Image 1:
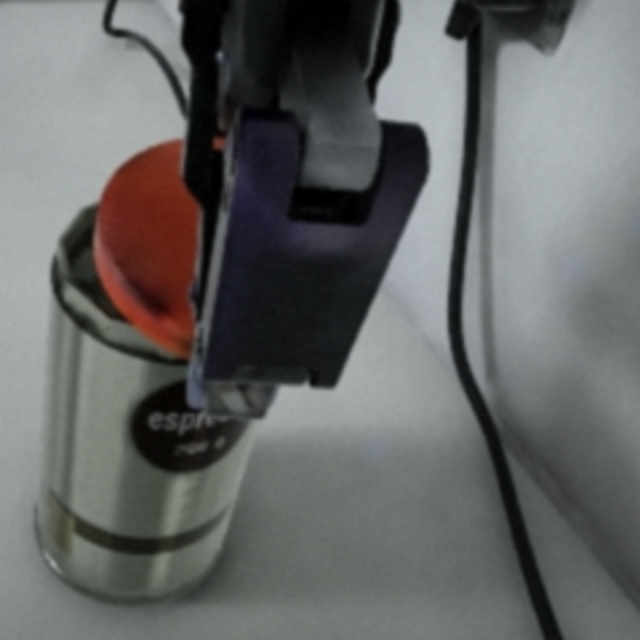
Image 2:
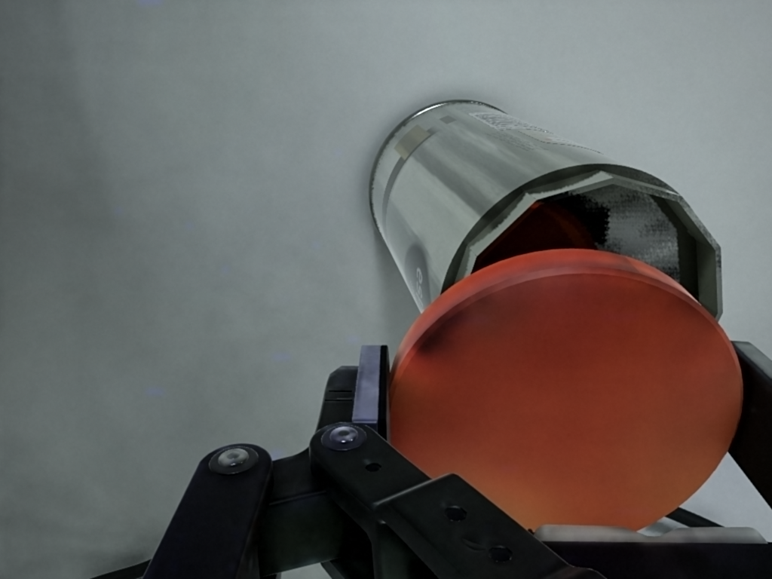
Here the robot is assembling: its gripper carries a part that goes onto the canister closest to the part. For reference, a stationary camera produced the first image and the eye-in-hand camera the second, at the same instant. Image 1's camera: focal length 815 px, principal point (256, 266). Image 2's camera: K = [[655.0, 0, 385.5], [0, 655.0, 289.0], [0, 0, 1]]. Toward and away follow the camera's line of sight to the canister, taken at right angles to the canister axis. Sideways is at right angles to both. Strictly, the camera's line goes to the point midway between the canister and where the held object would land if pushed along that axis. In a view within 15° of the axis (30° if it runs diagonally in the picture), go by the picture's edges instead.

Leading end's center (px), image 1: (233, 258)
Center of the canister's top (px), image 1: (179, 255)
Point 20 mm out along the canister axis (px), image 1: (189, 199)
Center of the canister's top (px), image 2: (592, 320)
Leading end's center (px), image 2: (551, 399)
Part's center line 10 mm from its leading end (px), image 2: (561, 427)
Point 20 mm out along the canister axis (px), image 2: (633, 359)
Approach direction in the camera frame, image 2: [-0.16, -0.38, 0.91]
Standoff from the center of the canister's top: 12 mm
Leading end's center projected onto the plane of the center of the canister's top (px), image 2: (532, 372)
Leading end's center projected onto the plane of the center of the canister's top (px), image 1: (225, 291)

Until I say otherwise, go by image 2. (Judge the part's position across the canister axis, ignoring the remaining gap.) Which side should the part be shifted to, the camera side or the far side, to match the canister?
The camera side, 1 mm.

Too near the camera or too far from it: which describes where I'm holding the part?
Too far from it.

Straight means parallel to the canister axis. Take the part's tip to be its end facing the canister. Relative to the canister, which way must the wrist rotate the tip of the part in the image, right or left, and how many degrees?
Left, 10 degrees

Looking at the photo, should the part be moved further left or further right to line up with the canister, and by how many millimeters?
Further right, 19 mm

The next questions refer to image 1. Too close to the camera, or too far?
Too close.

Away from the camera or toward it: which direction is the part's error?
Toward the camera.

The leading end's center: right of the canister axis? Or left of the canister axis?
Right
